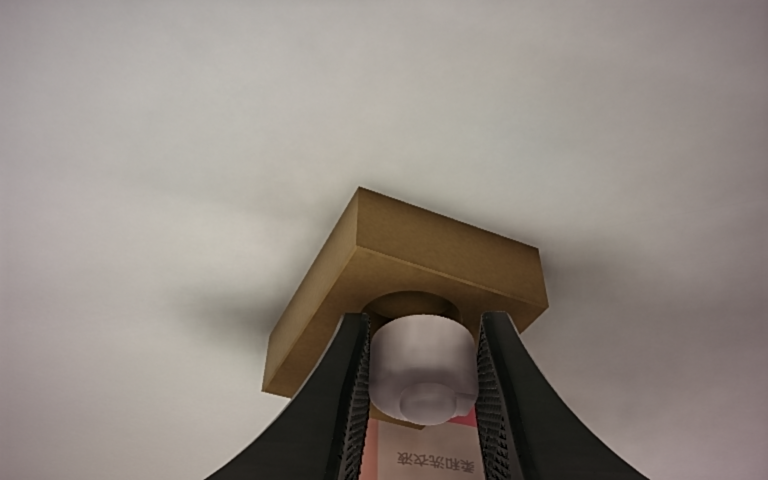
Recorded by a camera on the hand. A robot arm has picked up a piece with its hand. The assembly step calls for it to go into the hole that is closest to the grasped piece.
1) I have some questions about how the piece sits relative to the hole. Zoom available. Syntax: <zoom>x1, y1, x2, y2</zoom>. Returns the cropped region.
<zoom>310, 230, 540, 460</zoom>
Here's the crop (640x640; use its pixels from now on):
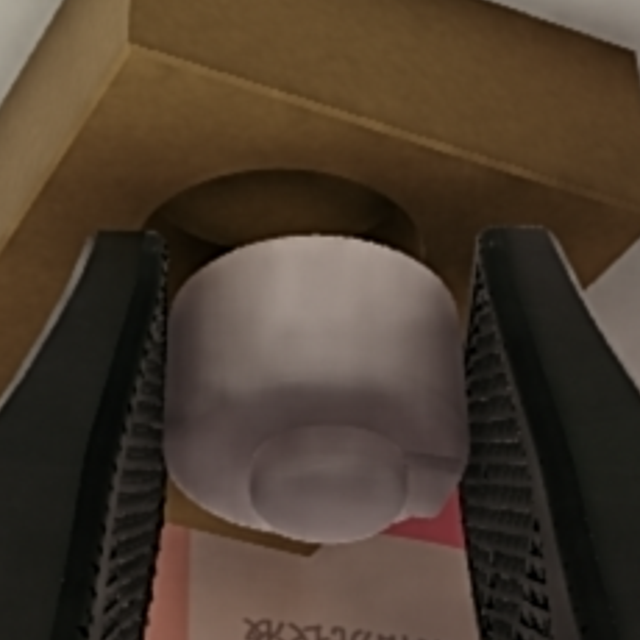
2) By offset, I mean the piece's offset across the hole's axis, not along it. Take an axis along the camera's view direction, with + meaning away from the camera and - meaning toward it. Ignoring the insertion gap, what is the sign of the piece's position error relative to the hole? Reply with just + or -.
-
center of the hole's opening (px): (278, 261)
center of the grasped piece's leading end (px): (312, 318)
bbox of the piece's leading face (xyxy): [167, 229, 458, 397]
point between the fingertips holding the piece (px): (316, 328)
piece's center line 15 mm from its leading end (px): (316, 469)
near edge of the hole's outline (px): (274, 168)
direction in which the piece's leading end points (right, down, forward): [0.02, -0.73, 0.69]
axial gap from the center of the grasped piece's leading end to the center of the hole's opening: 10 mm
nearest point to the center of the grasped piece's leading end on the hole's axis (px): (279, 347)
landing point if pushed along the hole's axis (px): (310, 230)
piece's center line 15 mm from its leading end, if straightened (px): (317, 469)
